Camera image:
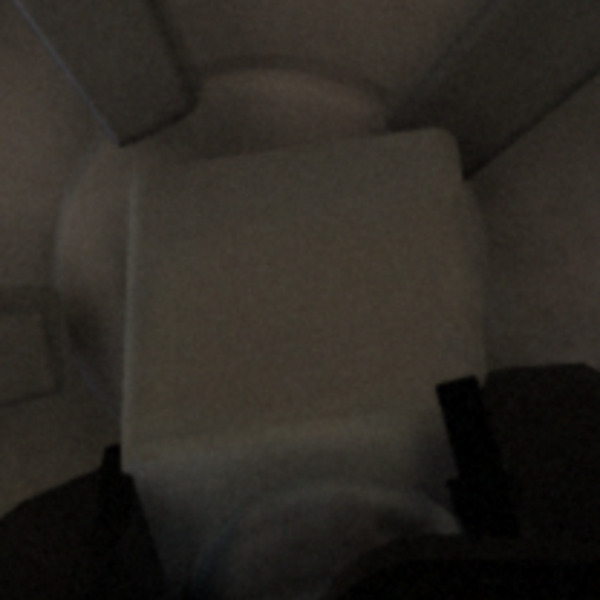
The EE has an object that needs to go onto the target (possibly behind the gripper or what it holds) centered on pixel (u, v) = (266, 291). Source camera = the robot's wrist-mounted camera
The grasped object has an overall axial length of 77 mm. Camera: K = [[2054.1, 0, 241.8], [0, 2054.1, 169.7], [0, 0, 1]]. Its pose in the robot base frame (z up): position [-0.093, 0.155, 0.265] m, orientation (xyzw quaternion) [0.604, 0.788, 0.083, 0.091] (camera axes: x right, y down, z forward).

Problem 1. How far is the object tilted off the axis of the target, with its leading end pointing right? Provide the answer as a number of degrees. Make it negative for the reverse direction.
-2
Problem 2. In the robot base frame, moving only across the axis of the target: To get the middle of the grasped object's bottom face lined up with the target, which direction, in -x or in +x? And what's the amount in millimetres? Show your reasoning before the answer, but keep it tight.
Move right ≈ -5.1 mm, along [-0.20, 0.98, 0.00]
Move away from the camera ≈ 4.0 mm, along [0.98, 0.20, 0.00]
x: -5.1 × -0.2 + 4.0 × 0.98 = 4.9 mm
Answer: +x, 4.9 mm
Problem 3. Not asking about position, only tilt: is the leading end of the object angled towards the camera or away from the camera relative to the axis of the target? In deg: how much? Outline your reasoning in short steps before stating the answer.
Leading end at [313, 294]
50 mm back along its center line: [326, 557]
If it were straight, that would be at [308, 480]
The difference has a component of 78.7 px away from the camera
At about 11.49 px/mm, that's 78.7 / 11.49 = 6.8 mm
Its rear end leans asin(6.8 / 50) = 8° that way, so its leading end points towards the camera
Answer: Towards, 8°
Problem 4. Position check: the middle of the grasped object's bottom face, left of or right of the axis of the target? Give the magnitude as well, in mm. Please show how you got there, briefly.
Leading end at [313, 294], target at [266, 291]
Gap along the axis ≈ 12.5 mm
Pushed straight on, it lands at [314, 260]
Its miss has a component of 45.9 px right
Scale that way ≈ 9.08 px/mm
Offset = 45.9 / 9.08 = 5.1 mm
Answer: Right, 5.1 mm
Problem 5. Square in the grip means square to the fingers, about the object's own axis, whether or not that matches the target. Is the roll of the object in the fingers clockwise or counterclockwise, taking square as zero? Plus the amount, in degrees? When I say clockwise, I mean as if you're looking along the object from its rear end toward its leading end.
Clockwise, 7°
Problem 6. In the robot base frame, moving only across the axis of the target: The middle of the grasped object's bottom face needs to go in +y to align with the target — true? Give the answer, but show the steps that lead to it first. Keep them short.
Move right ≈ -5.1 mm, along [-0.20, 0.98, 0.00]
Move away from the camera ≈ 4.0 mm, along [0.98, 0.20, 0.00]
y: -5.1 × 0.98 + 4.0 × 0.2 = -4.2 mm
Answer: No
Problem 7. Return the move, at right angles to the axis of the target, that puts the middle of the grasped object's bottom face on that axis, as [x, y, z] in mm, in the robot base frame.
[4.9, -4.2, 0.0]
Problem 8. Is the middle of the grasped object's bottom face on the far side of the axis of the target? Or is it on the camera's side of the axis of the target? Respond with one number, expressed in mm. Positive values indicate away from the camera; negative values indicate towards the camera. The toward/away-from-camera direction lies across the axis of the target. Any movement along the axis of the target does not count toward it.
-4.0
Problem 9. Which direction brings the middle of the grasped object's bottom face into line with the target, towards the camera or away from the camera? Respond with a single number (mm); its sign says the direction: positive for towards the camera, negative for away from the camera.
-4.0
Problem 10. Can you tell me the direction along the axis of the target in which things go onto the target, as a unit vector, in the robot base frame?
[0.00, 0.00, -1.00]
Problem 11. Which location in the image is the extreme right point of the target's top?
[428, 302]
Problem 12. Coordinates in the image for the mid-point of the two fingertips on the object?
[332, 545]
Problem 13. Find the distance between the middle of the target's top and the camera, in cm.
22.7 cm
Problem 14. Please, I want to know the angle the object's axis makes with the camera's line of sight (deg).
25°
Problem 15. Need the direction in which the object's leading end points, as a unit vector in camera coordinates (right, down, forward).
[0.01, -0.37, 0.93]
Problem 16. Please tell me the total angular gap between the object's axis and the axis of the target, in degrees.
8°
